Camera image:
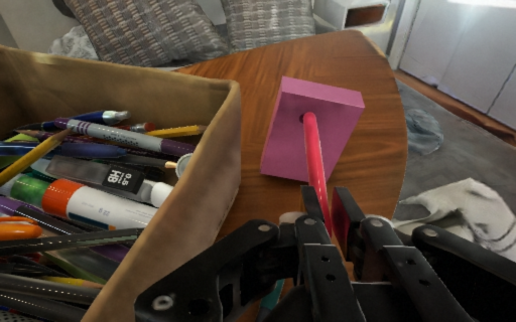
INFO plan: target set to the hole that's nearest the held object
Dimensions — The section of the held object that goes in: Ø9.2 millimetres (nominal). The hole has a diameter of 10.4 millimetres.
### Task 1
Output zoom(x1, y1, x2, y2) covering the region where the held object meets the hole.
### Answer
zoom(250, 60, 360, 170)
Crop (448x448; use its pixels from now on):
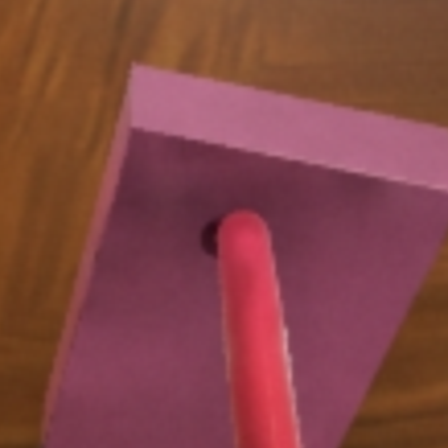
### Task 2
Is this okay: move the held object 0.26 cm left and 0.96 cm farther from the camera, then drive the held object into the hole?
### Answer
No. Tilt the held object's rear end 4 degrees closer to the camera, pivoting on its leading end. Then make that move, and guide it straight in.
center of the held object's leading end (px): (241, 225)
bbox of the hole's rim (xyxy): [200, 215, 256, 260]
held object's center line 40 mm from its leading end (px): (261, 389)
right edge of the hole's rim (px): (256, 235)
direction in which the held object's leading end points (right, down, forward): [0.04, -0.73, 0.68]
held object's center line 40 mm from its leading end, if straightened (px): (252, 378)
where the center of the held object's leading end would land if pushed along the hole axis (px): (239, 194)
